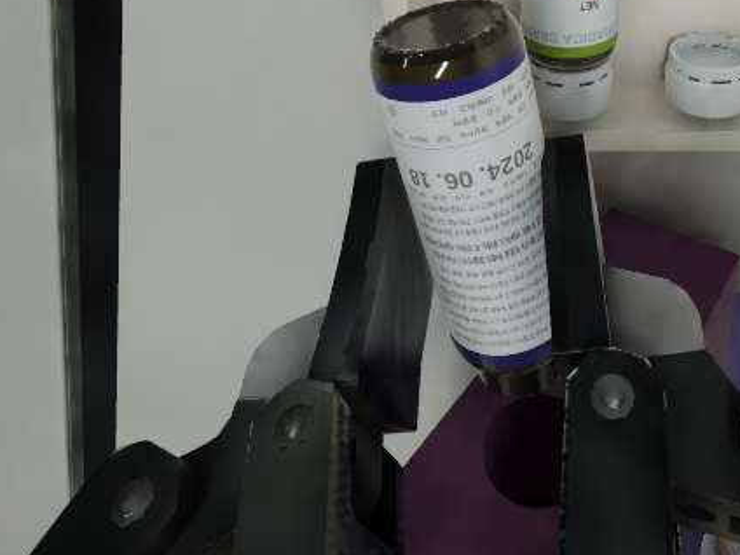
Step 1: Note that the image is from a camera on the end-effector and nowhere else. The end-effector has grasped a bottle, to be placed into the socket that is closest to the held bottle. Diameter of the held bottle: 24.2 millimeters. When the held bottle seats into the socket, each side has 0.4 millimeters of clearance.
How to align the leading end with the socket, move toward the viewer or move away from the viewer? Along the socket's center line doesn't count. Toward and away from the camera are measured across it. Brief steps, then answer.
Leading end at [523, 355], socket at [540, 447]
Gap along the axis ≈ 30.3 mm
Pushed straight in, it lands at [529, 452]
Its miss has a component of 4.6 px toward the viewer
Scale that way ≈ 4.53 px/mm
Offset = 4.6 / 4.53 = 1.0 mm
So: Away
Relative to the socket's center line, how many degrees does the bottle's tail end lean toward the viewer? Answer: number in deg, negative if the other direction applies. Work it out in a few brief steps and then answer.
If it were straight, the bottle would be seen about 39° from end-on
It's seen about 43° from end-on
Its tail end leans 43 - 39 = 4° away from the viewer, so its leading end points toward the viewer
So: -4
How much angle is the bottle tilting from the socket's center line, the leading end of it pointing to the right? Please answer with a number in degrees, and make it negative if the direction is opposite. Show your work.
Leading end at [523, 355]
50 mm back along its center line: [468, 135]
If it were straight, that would be at [510, 141]
The difference has a component of 43.2 px to the left
At about 6.2 px/mm, that's 43.2 / 6.2 = 7.0 mm
Its tail end leans asin(7.0 / 50) = 8° that way, so its leading end points to the right
So: 8
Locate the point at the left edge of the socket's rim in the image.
[481, 450]
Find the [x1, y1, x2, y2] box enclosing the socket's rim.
[481, 394, 598, 508]
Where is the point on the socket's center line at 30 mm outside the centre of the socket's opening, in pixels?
[535, 351]
